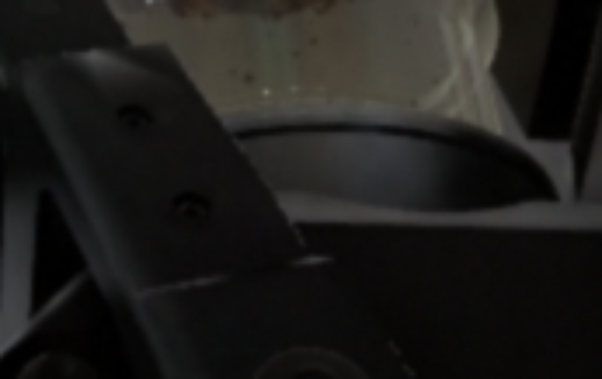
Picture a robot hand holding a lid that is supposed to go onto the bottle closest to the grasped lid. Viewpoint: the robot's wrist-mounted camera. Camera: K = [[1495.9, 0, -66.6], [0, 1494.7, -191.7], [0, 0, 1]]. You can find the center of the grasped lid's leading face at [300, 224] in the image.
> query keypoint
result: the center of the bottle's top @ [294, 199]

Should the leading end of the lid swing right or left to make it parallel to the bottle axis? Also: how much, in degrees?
0°
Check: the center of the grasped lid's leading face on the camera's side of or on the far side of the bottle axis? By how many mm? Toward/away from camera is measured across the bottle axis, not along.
far side, 1.8 mm
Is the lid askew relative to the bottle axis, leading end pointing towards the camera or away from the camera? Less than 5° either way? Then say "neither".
neither
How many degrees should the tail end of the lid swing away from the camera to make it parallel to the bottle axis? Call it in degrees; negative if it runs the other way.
0
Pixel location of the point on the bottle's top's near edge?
[280, 91]
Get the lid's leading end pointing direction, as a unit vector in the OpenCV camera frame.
[0.04, -0.75, 0.66]
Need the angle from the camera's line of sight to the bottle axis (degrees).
63°
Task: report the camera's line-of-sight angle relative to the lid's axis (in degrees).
64°
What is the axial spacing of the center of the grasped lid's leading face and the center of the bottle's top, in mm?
1.7 mm
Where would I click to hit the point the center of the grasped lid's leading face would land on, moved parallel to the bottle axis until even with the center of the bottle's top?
[298, 207]
